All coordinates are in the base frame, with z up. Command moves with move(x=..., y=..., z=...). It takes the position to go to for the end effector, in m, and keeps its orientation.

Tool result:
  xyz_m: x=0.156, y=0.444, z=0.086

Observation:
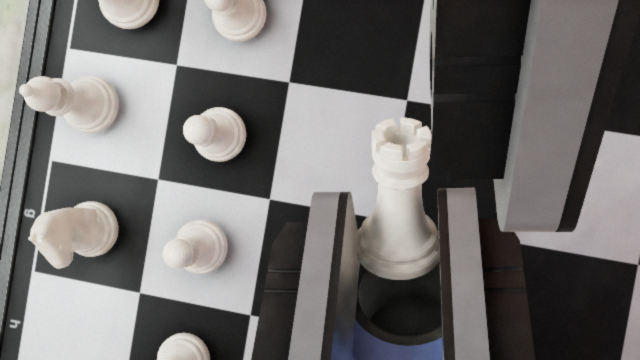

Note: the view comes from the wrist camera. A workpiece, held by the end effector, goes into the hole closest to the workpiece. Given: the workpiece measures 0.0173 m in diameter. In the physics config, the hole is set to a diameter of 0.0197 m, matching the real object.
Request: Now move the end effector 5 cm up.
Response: move(x=0.156, y=0.444, z=0.136)
